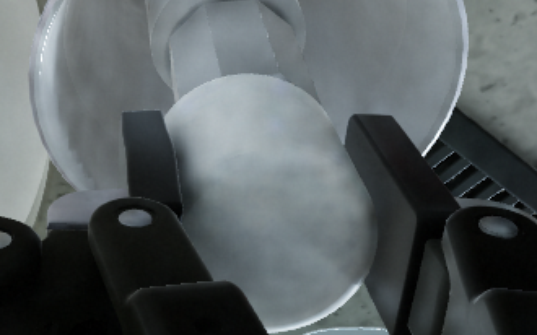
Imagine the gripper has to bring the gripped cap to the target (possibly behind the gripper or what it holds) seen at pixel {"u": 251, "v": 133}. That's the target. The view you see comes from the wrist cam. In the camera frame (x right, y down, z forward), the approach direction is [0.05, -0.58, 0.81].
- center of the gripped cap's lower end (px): (240, 157)
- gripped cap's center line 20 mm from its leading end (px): (257, 205)
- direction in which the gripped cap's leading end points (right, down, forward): [0.07, -0.40, 0.91]
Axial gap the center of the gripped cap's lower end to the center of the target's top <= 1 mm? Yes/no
no
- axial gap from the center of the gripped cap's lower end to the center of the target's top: 14.2 mm
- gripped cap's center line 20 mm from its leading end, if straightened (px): (257, 226)
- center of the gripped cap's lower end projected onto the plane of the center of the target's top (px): (230, 115)
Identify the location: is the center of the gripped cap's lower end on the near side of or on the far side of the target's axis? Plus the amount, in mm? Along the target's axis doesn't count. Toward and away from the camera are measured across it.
5.4 mm to the near side
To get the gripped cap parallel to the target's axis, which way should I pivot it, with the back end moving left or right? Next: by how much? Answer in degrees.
3° left
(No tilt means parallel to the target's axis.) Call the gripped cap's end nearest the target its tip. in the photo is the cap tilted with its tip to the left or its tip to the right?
left
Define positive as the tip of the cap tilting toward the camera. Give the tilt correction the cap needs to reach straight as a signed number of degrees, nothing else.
12
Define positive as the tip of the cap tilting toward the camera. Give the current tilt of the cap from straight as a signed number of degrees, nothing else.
-12
